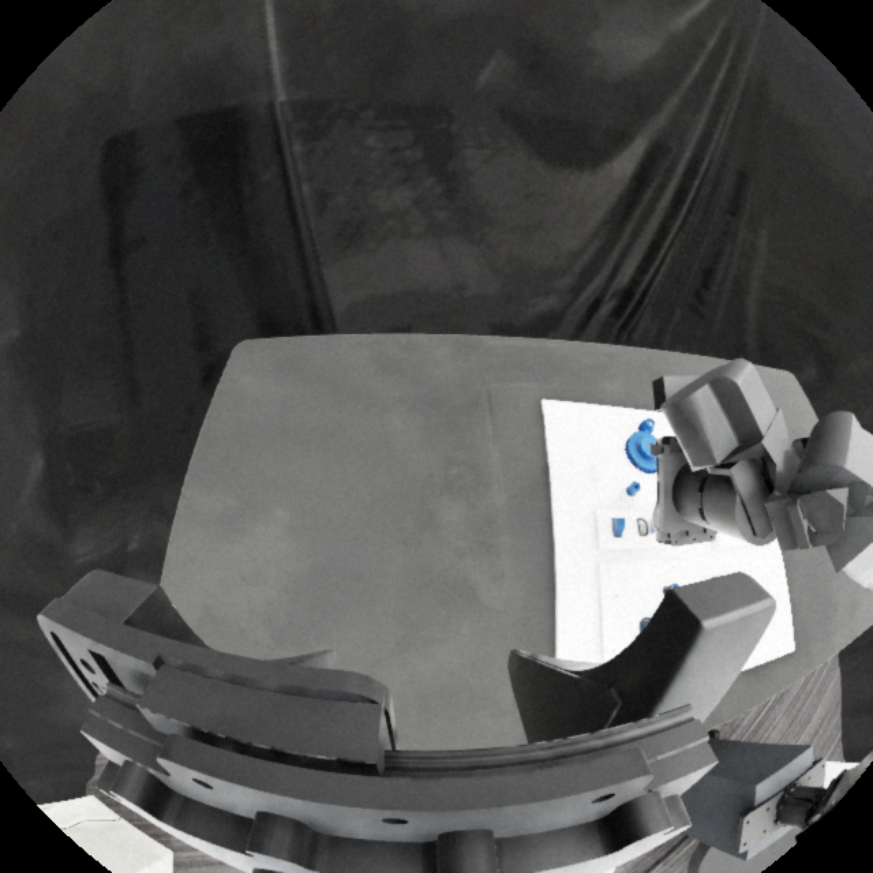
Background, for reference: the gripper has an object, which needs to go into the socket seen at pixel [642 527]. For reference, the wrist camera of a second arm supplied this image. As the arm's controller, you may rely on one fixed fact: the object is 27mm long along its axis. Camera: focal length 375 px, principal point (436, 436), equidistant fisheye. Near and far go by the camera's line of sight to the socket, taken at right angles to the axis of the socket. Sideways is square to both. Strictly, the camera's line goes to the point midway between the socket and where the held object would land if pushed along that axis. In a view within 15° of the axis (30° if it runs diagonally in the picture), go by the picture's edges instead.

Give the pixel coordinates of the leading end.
(653, 526)
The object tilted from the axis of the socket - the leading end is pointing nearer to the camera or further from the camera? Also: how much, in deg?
Hard to tell from this view: probably between 13.0° nearer and 27.0° further. I'd look again from closer, or from another side.
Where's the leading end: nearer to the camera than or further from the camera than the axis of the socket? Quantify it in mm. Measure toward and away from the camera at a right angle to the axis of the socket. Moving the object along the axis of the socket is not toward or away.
further, 11.3 mm
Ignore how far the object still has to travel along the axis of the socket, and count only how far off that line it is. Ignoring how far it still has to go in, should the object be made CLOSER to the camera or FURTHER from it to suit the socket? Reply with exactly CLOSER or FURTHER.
CLOSER
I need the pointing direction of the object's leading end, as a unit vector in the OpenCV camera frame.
[0.18, 0.54, 0.82]
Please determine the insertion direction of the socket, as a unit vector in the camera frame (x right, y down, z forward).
[-0.03, 0.54, 0.84]
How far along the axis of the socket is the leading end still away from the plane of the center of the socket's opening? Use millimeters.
Hard to tell from this far: about 0 to 36 mm. A closer look would settle it.
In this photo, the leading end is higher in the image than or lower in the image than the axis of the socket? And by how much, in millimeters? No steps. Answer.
lower, 7.3 mm
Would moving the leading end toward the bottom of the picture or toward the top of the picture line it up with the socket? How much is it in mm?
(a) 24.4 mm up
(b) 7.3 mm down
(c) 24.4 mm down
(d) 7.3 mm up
d
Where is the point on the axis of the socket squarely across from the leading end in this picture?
(644, 526)
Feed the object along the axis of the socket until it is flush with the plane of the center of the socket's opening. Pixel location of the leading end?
(652, 528)
